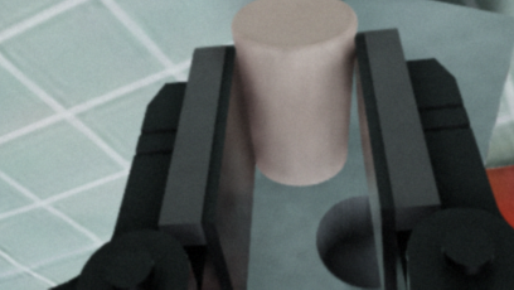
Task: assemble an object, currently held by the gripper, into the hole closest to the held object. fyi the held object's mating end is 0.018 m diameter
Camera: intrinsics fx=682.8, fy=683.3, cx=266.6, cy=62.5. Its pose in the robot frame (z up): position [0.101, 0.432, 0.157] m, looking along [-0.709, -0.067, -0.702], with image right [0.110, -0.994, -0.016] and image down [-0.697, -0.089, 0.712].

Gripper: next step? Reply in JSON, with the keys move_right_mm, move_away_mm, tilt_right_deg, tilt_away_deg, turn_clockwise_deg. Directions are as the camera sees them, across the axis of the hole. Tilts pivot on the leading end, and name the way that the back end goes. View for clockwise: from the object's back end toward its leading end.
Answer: {"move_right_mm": 12.5, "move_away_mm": 2.5, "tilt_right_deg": 0, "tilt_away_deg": -14, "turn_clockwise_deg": 0}
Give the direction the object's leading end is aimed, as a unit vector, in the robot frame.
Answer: [-0.95, -0.17, 0.25]
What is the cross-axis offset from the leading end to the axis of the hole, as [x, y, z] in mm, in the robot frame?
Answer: [2.4, -12.4, -1.8]
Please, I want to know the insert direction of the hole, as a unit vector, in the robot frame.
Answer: [-0.98, -0.19, 0.00]
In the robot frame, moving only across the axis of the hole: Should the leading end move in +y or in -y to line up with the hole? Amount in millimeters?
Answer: -y, 12 mm
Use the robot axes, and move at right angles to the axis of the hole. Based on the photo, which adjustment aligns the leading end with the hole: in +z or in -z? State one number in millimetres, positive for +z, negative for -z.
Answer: -2
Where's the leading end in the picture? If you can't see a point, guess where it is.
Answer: [300, 156]
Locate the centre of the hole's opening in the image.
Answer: [368, 239]
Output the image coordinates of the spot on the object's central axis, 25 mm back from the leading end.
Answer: [294, 29]
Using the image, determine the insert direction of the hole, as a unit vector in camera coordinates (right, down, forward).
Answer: [0.08, 0.70, 0.71]
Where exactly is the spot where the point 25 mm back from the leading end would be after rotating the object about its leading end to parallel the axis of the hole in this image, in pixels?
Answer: [293, 53]
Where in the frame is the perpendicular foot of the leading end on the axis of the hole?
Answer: [373, 145]
